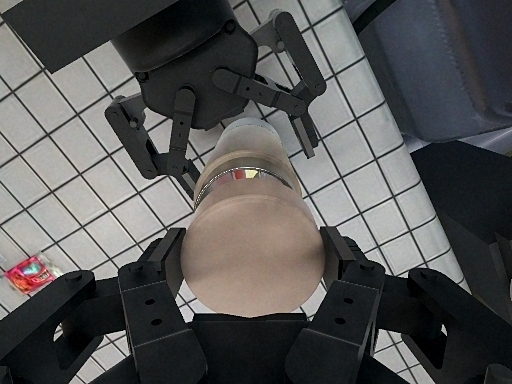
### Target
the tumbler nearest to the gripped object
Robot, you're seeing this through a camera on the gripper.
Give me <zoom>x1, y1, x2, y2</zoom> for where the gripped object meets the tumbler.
<zoom>150, 100, 370, 320</zoom>
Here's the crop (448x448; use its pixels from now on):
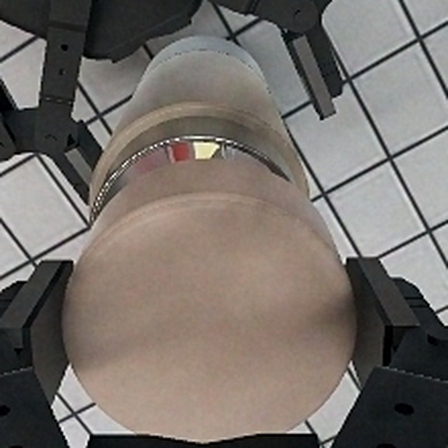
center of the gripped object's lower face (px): (210, 279)
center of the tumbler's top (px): (198, 241)
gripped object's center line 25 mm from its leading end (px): (209, 334)
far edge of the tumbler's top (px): (197, 336)
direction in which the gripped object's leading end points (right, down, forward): [0.00, -0.34, 0.94]
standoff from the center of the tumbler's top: 8 mm
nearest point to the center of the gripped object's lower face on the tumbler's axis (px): (198, 254)
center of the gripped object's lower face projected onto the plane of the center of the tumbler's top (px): (210, 264)
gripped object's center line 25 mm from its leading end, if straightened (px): (210, 334)
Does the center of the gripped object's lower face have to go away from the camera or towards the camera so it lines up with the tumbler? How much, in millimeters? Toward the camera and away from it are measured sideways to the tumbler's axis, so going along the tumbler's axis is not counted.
towards, 7 mm
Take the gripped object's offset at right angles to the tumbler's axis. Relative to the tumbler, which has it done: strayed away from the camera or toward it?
away
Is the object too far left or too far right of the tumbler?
right
